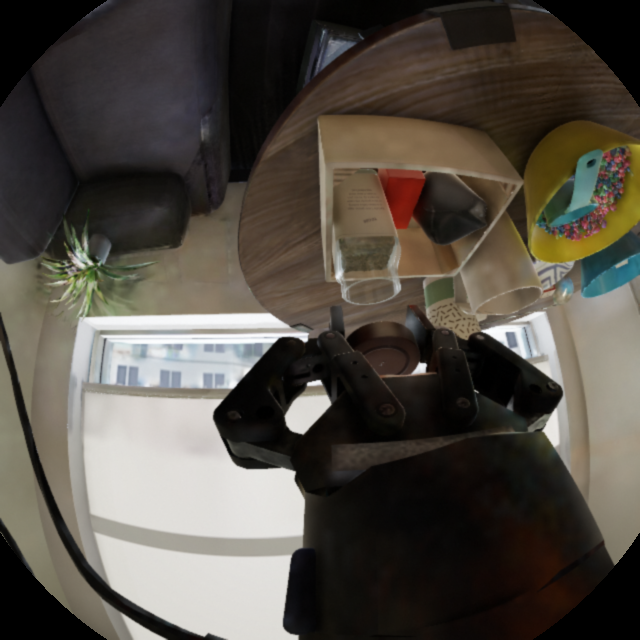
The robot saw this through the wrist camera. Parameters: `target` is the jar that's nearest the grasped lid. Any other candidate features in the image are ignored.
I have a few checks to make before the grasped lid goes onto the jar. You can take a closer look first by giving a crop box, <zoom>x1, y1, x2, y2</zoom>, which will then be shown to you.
<zoom>300, 220, 460, 380</zoom>
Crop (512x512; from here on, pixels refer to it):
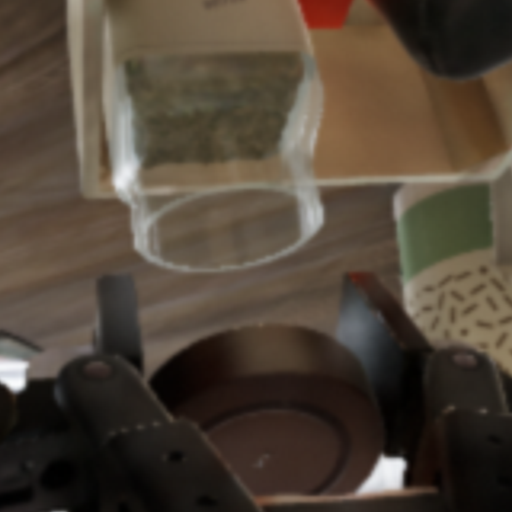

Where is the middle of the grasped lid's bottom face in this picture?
[253, 412]

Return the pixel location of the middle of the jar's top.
[229, 231]

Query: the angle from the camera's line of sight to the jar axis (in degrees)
65°

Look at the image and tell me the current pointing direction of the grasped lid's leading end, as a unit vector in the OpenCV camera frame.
[0.02, -0.65, 0.76]

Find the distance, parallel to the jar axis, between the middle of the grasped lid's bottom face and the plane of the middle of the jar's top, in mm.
37.4 mm

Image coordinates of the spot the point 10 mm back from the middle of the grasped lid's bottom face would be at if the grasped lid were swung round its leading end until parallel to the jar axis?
[261, 465]

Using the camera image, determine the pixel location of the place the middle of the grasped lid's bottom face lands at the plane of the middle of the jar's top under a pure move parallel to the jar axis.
[225, 231]

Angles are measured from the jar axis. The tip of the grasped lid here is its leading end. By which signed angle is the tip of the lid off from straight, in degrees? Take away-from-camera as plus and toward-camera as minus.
+29°

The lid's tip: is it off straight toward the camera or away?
Away, by 29°.

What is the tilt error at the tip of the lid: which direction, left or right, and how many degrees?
Left, 2°

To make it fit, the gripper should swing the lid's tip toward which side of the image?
Right
